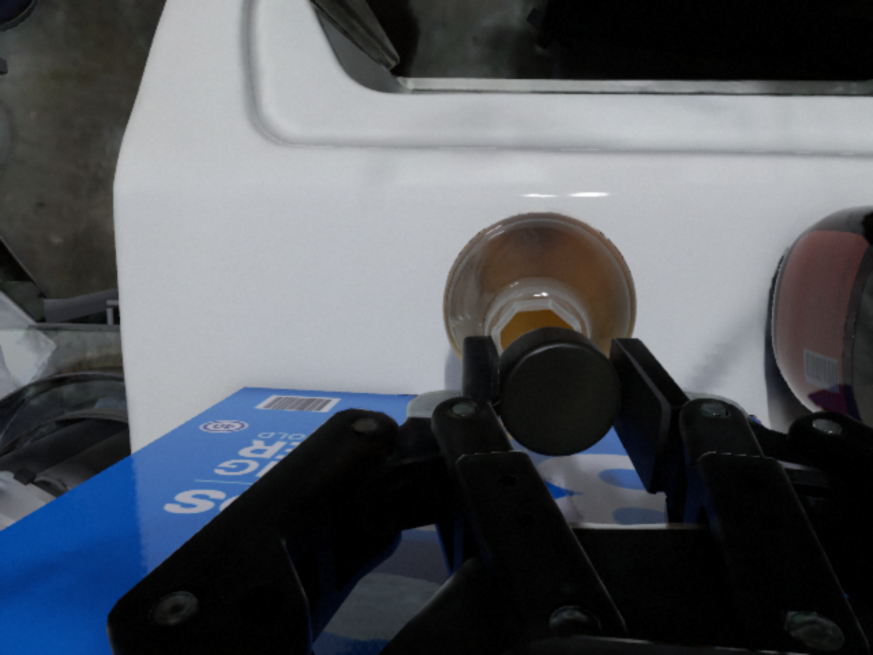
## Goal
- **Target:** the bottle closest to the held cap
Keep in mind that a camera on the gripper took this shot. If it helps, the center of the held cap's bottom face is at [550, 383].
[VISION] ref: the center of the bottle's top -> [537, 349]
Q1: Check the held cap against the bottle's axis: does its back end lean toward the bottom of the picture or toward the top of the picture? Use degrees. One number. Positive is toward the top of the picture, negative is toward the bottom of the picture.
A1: -2
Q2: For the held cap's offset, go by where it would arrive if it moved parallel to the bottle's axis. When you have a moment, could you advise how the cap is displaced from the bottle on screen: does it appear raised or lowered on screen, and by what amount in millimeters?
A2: Lowered, 8.0 mm
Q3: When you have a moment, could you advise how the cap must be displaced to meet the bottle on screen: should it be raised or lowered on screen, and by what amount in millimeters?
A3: Raised, 8.0 mm
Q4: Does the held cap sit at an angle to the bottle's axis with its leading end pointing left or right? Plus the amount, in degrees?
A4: 9 deg left
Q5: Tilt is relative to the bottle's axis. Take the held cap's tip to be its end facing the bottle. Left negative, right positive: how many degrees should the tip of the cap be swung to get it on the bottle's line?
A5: 9°
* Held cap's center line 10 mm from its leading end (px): [558, 396]
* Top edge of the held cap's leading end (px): [552, 325]
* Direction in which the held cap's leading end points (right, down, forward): [-0.01, -0.21, 0.98]
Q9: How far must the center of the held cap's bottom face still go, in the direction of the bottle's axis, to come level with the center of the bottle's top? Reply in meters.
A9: Unclear when looking along the axis: roughly 0.0000 to 0.0160 m. A look from the side would help.
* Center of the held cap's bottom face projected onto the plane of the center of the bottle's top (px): [550, 380]
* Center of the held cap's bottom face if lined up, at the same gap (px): [537, 352]
